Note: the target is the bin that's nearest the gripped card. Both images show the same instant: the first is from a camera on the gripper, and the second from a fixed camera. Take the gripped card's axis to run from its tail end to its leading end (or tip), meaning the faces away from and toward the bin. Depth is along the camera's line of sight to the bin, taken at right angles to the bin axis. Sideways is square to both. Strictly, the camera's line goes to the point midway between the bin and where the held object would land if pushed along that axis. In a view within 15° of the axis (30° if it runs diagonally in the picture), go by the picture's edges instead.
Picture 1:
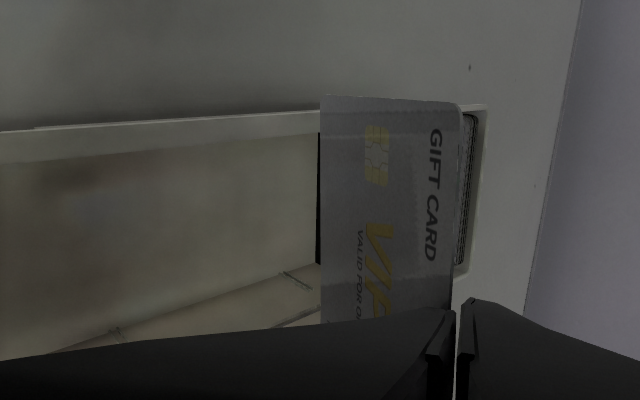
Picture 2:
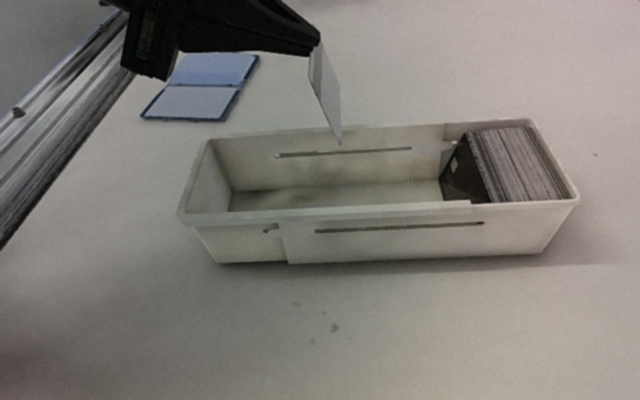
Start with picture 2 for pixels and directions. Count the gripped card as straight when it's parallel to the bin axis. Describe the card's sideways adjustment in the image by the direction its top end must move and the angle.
Right, 17.2°
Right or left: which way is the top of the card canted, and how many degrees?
Left, 17.2 degrees
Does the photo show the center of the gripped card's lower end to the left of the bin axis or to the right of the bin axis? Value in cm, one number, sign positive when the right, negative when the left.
-2.05
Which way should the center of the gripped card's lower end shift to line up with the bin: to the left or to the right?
right
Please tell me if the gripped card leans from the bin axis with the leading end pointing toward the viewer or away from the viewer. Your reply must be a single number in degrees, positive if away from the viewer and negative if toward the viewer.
-1.9
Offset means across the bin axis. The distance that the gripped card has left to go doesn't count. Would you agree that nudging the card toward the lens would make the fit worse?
No
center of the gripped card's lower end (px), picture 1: (321, 248)
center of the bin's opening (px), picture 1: (295, 250)
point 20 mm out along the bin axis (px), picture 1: (333, 267)
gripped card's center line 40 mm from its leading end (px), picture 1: (403, 305)
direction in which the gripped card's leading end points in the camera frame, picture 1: [-0.43, -0.22, 0.87]
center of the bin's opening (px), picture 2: (370, 164)
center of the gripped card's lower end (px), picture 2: (340, 113)
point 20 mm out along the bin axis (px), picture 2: (370, 143)
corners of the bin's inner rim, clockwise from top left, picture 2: (210, 138), (531, 117), (580, 198), (183, 218)
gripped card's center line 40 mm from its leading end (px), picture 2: (319, 64)
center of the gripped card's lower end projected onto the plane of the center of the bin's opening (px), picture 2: (342, 152)
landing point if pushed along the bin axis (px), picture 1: (249, 218)
